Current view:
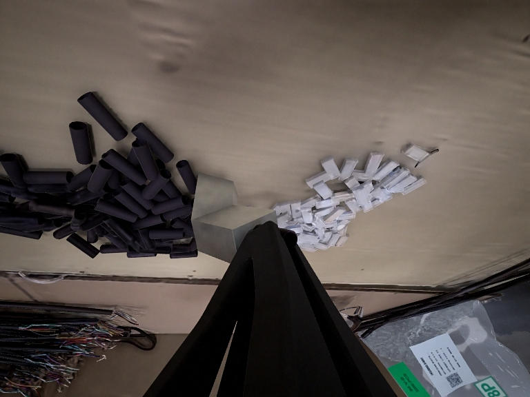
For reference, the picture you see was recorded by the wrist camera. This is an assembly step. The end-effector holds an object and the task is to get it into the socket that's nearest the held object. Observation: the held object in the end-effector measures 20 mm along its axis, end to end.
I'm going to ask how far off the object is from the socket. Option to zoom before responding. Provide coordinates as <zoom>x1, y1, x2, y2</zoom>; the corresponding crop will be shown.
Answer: <zoom>220, 170, 330, 280</zoom>
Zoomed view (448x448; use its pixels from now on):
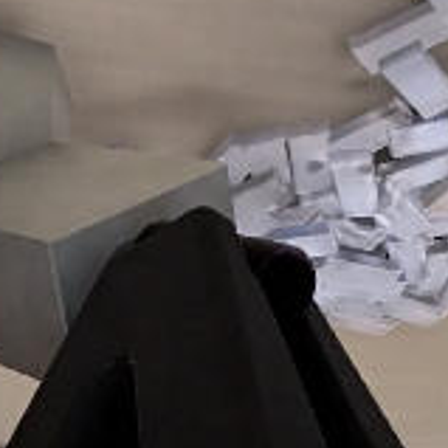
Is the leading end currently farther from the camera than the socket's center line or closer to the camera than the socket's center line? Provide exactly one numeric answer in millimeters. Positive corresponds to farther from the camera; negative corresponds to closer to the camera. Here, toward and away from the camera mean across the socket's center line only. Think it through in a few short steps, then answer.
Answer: Leading end at (160, 252), socket at (133, 280)
Gap along the axis ≈ 2.7 mm
Pushed straight in, it lands at (141, 248)
Its miss has a component of 0.2 px farther from the camera
Scale that way ≈ 7.21 px/mm
Offset = 0.2 / 7.21 = 0.0 mm
=> 0.0
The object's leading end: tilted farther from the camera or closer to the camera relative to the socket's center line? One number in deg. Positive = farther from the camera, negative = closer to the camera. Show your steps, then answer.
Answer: If it were straight, the object would be seen about 45° from end-on
It's seen about 32° from end-on
Its back end leans 45 - 32 = 13° closer to the camera, so its leading end points farther from the camera
=> 13
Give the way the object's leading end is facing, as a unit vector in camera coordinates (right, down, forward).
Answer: [-0.53, -0.01, 0.85]
